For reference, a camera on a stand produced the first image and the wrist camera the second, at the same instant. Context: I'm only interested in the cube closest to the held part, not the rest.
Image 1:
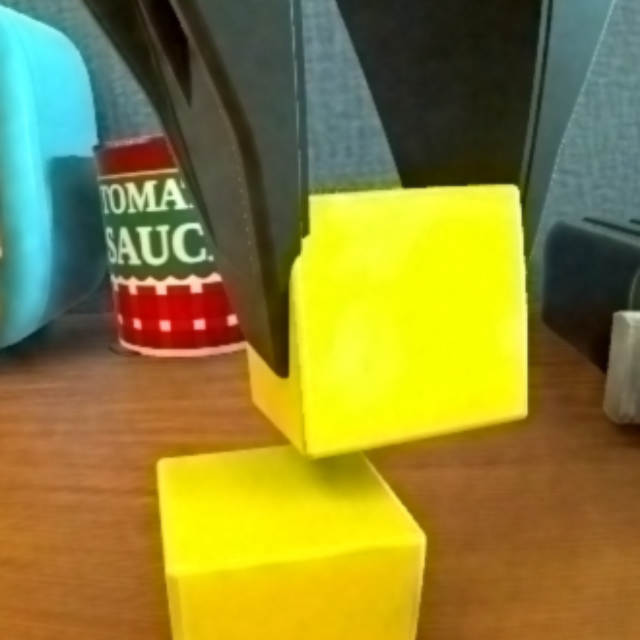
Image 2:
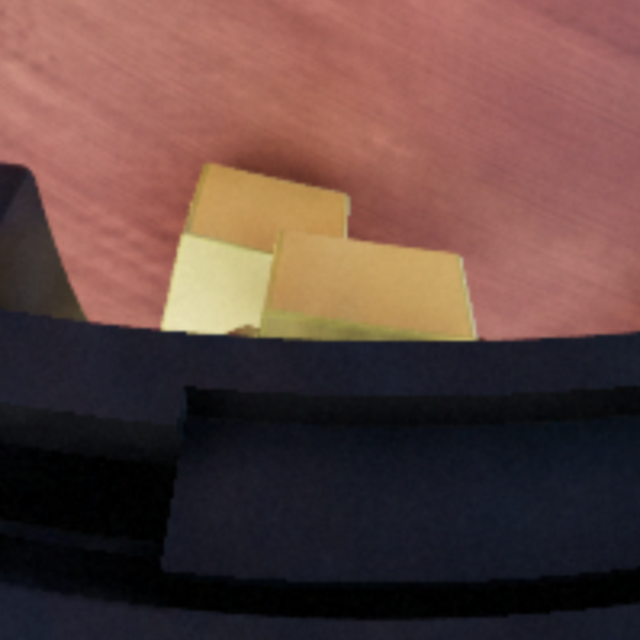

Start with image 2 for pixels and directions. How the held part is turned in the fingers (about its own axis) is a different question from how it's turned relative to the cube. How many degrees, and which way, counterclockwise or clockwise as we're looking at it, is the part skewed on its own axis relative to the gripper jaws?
8.1 degrees clockwise
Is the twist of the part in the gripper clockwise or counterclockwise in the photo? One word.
clockwise
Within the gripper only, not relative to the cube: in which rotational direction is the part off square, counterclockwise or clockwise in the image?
Clockwise
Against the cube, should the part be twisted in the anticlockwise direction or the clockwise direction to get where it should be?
clockwise
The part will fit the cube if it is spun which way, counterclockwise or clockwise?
clockwise
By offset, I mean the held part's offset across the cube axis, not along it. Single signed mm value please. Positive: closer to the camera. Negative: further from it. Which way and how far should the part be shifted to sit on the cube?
-7
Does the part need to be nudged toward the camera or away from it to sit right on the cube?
Away from it
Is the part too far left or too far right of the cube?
right
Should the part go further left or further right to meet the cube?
left
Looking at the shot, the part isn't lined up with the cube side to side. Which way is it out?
Right
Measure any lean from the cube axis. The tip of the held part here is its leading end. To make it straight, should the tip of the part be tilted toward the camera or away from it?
The tip should be tilted 5.7° toward the camera.
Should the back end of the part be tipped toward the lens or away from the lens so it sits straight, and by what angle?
Away from the lens, 5.7°
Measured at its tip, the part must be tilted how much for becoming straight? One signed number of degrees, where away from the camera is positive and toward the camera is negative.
-5.7°
